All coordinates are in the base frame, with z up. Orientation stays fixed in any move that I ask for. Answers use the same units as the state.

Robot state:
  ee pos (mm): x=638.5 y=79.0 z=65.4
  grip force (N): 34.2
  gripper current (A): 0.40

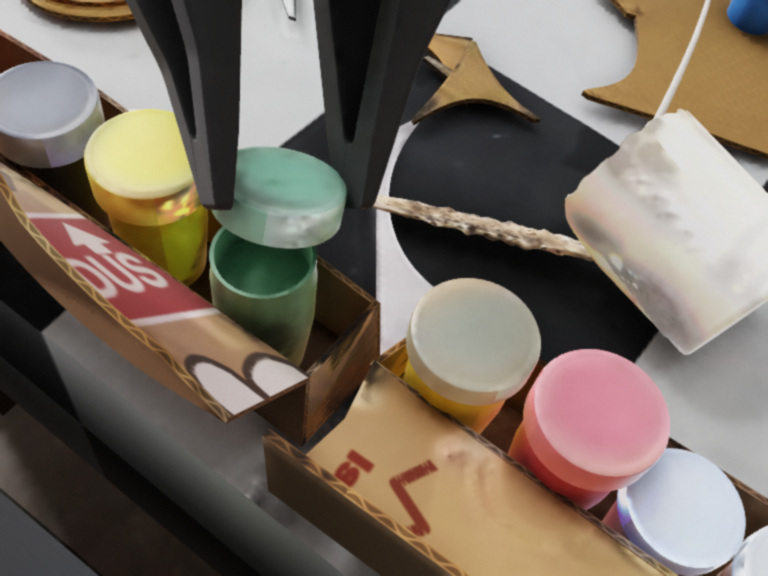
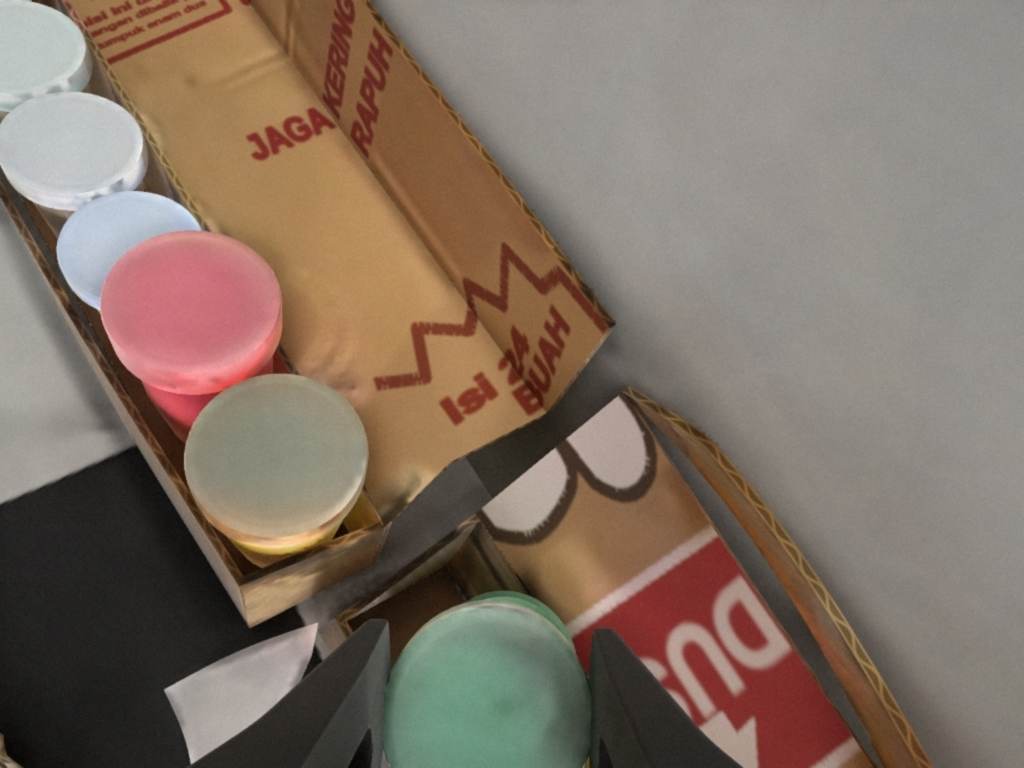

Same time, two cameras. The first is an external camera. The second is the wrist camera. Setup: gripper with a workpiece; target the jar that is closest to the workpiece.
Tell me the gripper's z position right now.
65.4 mm
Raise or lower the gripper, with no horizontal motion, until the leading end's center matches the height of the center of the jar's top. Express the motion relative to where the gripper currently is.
x=0.0 y=0.0 z=-7.5
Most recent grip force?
34.2 N
